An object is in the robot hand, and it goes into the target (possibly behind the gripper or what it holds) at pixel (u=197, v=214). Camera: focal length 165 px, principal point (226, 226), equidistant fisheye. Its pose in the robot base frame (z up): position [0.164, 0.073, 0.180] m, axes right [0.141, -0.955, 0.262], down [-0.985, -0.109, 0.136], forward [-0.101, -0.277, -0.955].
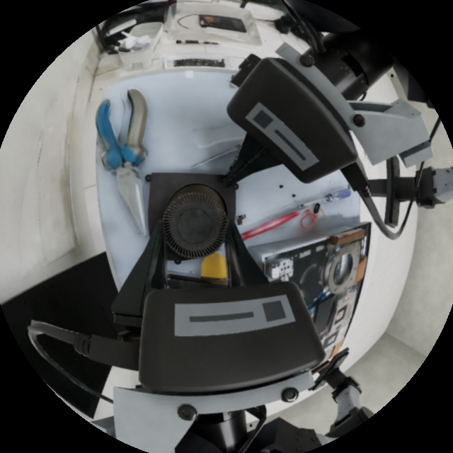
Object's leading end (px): (194, 225)
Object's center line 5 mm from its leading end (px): (194, 226)
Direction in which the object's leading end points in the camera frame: [-0.15, -0.09, 0.98]
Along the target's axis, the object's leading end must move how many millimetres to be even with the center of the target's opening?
Unclear from nearly end-on: about 0 to 17 mm. A side view would settle it.
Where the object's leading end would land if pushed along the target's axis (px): (193, 224)
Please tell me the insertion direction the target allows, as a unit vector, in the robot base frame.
[0.00, 0.00, -1.00]
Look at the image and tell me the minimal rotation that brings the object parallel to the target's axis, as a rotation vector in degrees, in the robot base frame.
[7, -2, 0]
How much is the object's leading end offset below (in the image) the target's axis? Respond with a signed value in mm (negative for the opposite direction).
+9.1
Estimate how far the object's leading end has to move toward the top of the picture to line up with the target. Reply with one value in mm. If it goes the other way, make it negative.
+9.1
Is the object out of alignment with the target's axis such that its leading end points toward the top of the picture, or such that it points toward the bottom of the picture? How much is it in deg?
Can't tell exactly from this view: somewhere between 22° up and 13° down. A closer look or another angle would help.
